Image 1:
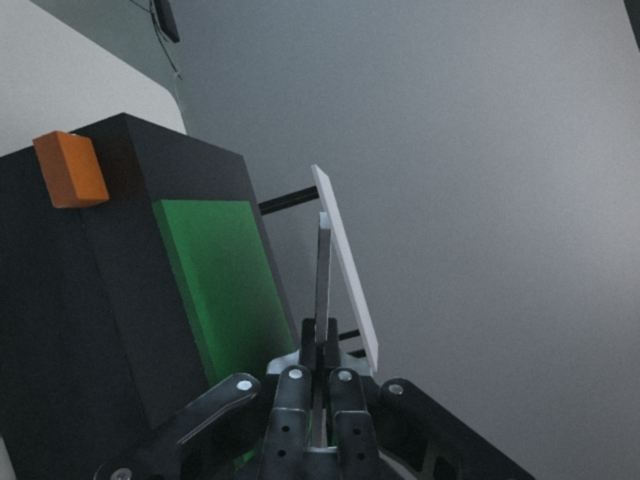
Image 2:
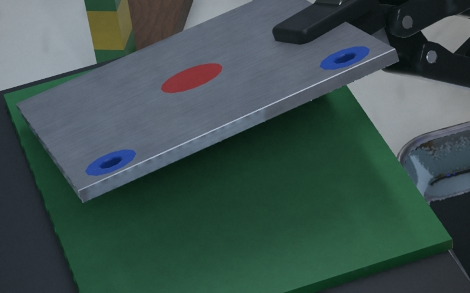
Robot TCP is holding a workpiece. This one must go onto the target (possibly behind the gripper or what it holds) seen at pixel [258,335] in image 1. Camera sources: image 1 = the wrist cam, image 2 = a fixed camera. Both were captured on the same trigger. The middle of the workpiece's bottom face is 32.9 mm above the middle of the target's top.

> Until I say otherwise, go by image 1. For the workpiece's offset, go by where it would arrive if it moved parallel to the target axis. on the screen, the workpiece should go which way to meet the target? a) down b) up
b
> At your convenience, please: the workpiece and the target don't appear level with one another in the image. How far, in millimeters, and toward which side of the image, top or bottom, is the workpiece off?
Toward the bottom, 2.5 mm
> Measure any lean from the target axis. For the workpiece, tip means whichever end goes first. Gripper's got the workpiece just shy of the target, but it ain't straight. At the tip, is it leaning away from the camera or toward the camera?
Toward
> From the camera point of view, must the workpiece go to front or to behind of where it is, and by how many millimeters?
To front, 1.3 mm
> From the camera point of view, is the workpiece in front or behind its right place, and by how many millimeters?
Behind, 1.3 mm
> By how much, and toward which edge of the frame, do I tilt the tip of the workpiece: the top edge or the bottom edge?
17° toward the bottom edge
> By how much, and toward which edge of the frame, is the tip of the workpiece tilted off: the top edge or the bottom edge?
17° toward the top edge
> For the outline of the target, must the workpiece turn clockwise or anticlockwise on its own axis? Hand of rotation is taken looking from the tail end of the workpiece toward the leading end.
clockwise
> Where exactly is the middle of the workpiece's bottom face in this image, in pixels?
(314, 324)
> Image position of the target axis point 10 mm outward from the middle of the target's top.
(275, 330)
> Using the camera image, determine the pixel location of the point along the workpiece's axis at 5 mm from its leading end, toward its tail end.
(323, 325)
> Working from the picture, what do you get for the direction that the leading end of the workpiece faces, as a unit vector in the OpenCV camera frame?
[-1.00, -0.04, -0.01]
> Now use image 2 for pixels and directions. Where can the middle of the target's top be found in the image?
(210, 160)
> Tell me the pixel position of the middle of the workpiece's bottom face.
(196, 89)
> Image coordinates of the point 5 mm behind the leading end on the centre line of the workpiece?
(191, 77)
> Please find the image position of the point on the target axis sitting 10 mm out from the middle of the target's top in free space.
(207, 140)
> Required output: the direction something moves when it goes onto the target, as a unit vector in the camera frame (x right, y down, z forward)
[0.11, 0.77, 0.63]
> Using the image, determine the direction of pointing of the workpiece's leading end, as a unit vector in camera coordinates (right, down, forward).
[0.33, 0.87, 0.36]
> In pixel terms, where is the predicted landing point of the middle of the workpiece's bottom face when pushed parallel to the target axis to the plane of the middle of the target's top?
(206, 157)
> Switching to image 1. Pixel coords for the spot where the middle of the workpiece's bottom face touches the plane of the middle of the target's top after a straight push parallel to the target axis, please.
(260, 339)
